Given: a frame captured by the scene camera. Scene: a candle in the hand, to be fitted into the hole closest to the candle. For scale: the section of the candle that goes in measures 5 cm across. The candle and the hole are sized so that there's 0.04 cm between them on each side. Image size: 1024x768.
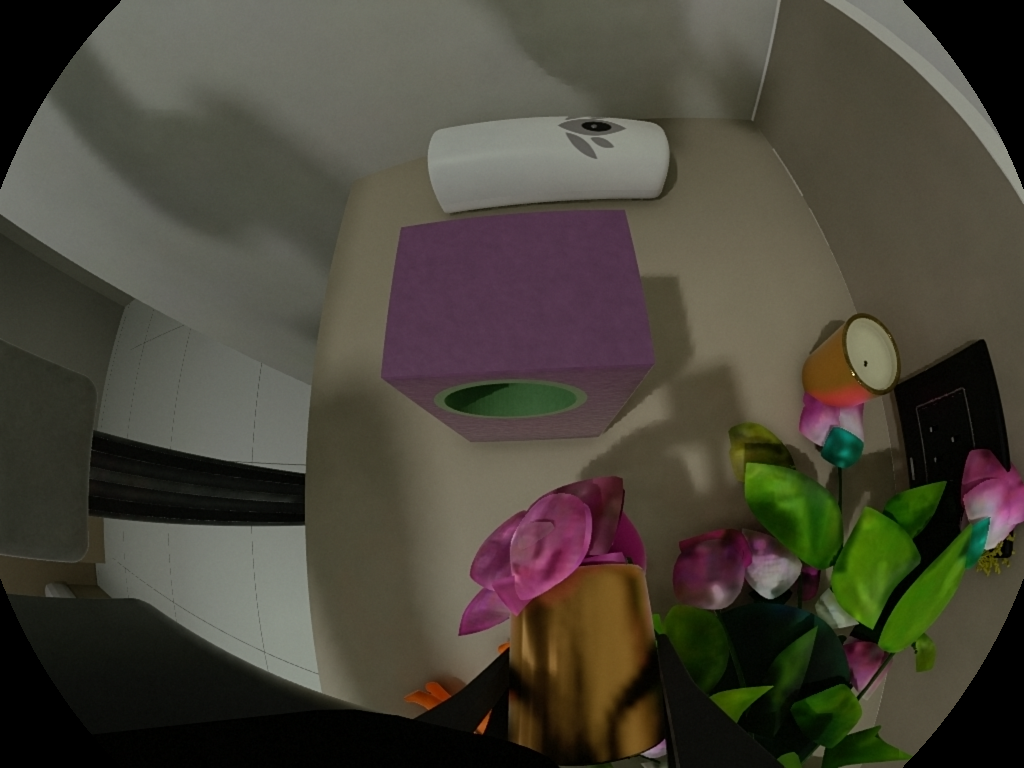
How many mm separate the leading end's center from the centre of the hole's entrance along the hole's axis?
65.4 mm

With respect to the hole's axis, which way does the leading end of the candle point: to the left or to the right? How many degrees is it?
2° left

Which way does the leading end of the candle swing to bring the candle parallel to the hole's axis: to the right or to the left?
right

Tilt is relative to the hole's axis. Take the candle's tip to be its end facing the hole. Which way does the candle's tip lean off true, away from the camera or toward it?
Away

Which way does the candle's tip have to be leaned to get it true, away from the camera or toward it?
Toward

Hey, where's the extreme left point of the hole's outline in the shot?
x=446, y=404

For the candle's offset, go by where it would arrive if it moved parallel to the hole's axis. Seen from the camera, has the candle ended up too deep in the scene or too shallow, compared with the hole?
Too shallow

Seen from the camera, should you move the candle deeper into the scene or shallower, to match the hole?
Deeper

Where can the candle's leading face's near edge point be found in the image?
x=582, y=564

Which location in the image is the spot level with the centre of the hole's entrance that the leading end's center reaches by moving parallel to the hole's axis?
x=570, y=397

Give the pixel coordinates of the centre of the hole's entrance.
x=510, y=402

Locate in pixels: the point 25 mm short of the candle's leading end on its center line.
x=582, y=643

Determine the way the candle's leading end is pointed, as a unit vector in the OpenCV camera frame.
[-0.03, -0.80, 0.61]

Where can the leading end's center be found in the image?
x=577, y=575

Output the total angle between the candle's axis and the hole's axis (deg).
20
